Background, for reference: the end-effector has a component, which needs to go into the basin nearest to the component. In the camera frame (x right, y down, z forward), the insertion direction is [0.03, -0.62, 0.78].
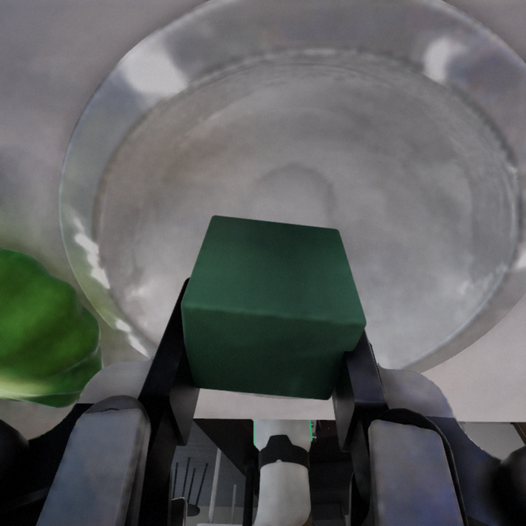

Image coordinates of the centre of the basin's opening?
(296, 288)
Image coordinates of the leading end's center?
(269, 262)
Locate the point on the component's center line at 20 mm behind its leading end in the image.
(268, 308)
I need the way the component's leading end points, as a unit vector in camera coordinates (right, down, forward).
[0.04, -0.62, 0.79]
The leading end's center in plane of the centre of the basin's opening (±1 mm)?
no
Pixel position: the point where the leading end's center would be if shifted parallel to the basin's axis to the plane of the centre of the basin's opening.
(270, 251)
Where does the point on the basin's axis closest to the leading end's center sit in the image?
(297, 299)
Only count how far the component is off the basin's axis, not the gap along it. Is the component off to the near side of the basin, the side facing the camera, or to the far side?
near
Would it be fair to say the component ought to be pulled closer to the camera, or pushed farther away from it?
pushed
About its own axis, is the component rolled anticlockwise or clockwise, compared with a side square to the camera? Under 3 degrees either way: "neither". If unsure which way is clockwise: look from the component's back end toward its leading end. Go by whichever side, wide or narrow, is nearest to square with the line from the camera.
clockwise
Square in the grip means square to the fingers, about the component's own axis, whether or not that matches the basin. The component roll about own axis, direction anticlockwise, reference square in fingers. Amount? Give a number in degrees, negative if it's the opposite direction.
-7
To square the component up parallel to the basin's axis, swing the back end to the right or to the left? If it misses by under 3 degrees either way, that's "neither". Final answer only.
neither
